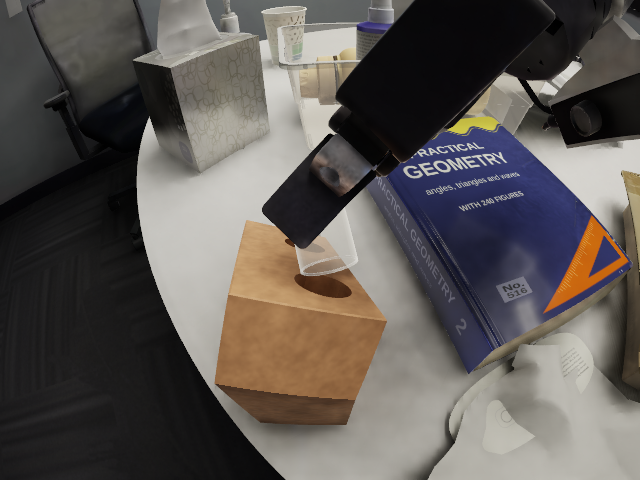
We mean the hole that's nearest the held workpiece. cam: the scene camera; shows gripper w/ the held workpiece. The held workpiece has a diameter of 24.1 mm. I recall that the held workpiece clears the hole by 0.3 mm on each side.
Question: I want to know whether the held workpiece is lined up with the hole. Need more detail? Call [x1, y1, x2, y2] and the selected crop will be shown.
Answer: [280, 200, 380, 300]
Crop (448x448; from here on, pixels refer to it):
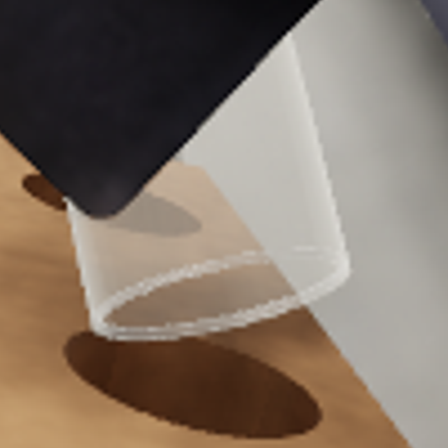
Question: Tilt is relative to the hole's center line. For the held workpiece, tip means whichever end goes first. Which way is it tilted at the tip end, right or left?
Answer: right
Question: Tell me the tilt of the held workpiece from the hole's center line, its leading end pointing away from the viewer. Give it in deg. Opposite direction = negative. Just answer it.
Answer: -0.9
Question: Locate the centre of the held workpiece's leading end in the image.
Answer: (221, 297)
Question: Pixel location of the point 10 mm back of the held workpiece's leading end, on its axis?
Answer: (197, 191)
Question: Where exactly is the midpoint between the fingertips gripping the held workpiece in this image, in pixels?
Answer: (52, 112)
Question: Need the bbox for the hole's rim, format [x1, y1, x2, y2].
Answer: [64, 326, 321, 439]
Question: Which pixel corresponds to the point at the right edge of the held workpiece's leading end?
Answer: (350, 270)
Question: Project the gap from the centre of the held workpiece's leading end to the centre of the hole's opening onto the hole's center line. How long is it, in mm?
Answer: 8.4 mm
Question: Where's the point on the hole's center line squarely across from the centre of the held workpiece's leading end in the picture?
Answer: (217, 296)
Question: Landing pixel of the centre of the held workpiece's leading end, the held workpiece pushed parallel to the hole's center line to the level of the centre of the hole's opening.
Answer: (197, 380)
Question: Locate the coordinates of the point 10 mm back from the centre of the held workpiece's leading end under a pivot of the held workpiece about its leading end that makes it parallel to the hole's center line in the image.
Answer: (250, 193)
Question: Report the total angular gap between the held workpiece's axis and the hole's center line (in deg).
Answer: 28.0 degrees
